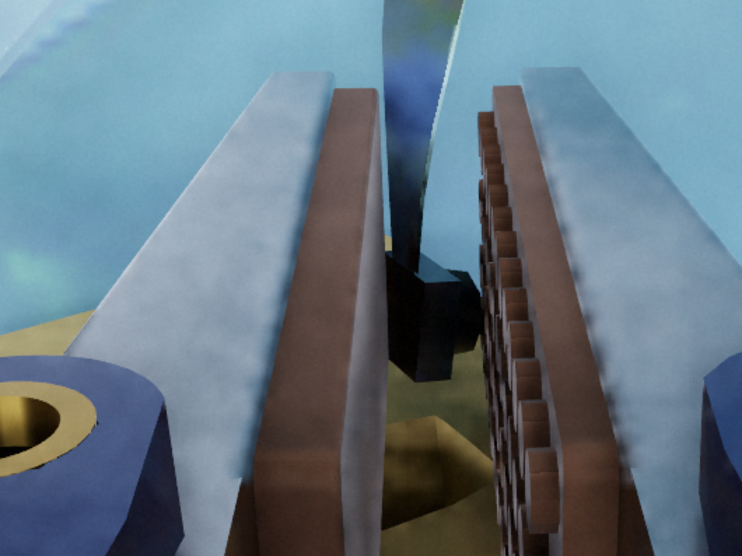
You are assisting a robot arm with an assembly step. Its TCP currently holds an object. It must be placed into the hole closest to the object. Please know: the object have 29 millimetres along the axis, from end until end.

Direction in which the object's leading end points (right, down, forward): [-0.09, 0.93, 0.36]
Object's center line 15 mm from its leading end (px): (442, 163)
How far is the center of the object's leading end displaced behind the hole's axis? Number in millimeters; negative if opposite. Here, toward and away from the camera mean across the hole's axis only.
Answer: 7.1
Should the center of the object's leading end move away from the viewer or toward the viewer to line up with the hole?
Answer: Toward
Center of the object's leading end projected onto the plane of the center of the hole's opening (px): (432, 415)
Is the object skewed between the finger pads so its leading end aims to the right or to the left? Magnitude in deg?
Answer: Left, 5.8°
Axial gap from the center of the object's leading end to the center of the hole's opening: 4.5 mm
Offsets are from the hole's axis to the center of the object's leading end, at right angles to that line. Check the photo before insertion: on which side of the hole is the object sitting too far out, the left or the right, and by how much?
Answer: The right, 3.0 mm
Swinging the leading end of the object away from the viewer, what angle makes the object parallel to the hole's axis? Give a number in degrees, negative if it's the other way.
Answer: 3.1
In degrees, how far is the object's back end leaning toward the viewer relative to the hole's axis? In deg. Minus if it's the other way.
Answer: -3.1
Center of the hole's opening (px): (397, 468)
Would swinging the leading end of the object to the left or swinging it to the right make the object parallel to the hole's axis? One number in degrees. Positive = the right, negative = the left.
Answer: 10.6
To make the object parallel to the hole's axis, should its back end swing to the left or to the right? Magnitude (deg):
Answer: Left, 10.6°
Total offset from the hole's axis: 7.7 mm
